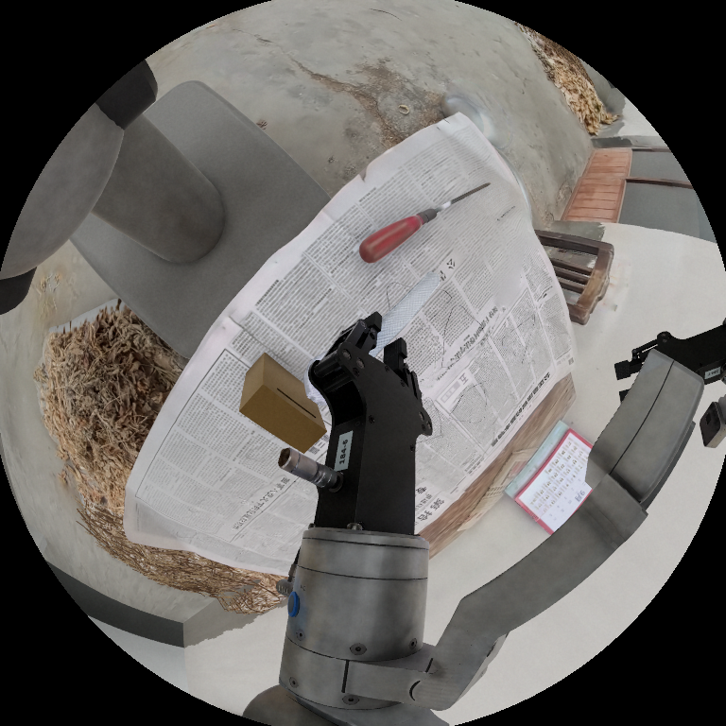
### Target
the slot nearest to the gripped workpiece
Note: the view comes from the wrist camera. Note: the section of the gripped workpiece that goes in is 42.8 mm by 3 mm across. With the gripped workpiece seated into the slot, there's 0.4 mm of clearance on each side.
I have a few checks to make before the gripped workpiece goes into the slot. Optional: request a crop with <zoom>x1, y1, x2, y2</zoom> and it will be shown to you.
<zoom>210, 220, 480, 490</zoom>
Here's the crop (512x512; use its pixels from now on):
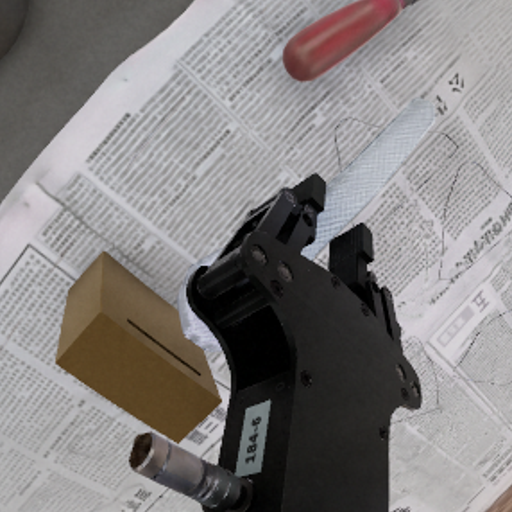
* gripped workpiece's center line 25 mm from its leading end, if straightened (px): [234, 303]
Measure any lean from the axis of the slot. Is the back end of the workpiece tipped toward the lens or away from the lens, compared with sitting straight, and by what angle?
Toward the lens, 6°
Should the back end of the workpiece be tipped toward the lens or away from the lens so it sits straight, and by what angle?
Away from the lens, 6°
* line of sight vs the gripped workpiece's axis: 69°
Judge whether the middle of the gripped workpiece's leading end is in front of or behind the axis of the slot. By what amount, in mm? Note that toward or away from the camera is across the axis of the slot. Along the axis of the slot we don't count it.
Unclear from this view: somewhere between 2.0 mm behind and 14.0 mm behind. A closer look or another angle would help.
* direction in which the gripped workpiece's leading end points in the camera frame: [-0.71, 0.70, 0.12]
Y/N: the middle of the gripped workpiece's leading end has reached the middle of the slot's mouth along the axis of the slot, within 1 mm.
no
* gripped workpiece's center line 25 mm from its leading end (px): [233, 304]
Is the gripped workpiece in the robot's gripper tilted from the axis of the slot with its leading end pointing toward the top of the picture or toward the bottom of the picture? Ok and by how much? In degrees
0°
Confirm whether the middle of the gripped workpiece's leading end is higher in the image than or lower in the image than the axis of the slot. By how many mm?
lower, 7.5 mm
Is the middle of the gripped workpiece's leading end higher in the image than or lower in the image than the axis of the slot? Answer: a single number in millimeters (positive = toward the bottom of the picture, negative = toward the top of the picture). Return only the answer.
7.5
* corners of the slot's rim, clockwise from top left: [127, 317], [200, 373], [201, 377], [127, 321]
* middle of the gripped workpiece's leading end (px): [194, 343]
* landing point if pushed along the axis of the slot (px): [180, 357]
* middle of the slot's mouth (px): [165, 348]
